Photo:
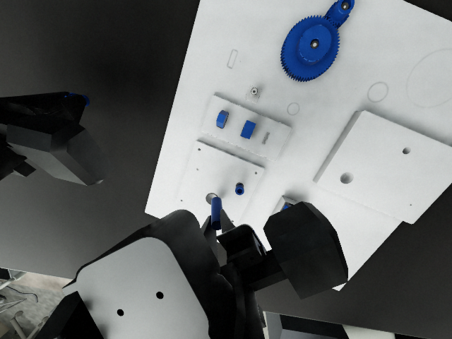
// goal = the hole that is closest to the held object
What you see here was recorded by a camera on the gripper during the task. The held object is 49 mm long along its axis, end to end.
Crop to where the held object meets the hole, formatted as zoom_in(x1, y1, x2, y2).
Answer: zoom_in(150, 170, 250, 270)
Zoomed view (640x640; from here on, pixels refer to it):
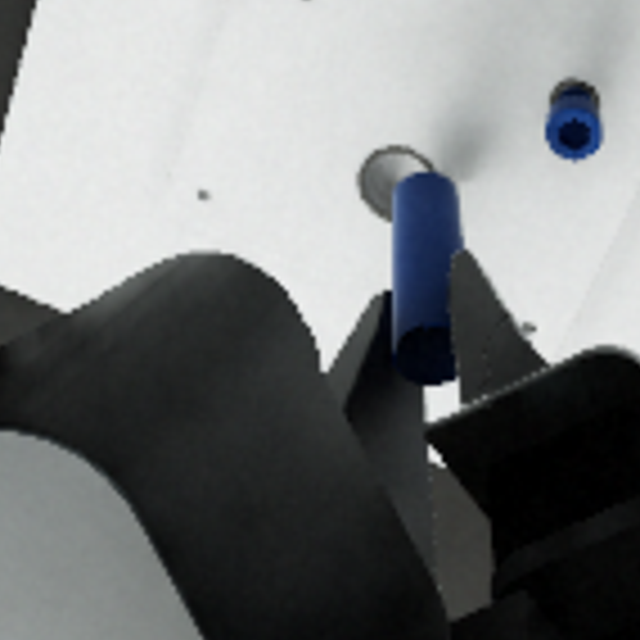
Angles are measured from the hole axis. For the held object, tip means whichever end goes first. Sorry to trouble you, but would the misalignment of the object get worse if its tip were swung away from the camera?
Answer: No
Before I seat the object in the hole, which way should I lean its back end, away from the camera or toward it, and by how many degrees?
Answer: Toward the camera, by 5 degrees.
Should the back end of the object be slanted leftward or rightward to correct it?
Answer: It should be slanted leftward.
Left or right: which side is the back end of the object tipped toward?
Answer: Right
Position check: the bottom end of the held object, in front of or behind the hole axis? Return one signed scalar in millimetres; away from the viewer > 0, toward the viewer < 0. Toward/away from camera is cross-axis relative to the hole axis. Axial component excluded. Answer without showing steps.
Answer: -4.7
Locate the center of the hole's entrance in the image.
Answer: [398, 185]
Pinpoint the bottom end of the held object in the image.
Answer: [425, 197]
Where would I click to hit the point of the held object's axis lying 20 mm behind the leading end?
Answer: [428, 254]
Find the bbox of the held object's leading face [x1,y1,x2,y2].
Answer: [391, 169, 458, 225]
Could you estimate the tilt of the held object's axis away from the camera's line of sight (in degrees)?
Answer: 37
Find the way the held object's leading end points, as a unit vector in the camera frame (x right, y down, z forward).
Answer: [-0.10, -0.41, 0.91]
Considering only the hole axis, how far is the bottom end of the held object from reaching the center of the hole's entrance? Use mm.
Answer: 9.4 mm
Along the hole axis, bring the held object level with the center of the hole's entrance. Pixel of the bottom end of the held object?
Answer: [431, 179]
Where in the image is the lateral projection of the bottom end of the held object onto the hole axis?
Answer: [390, 203]
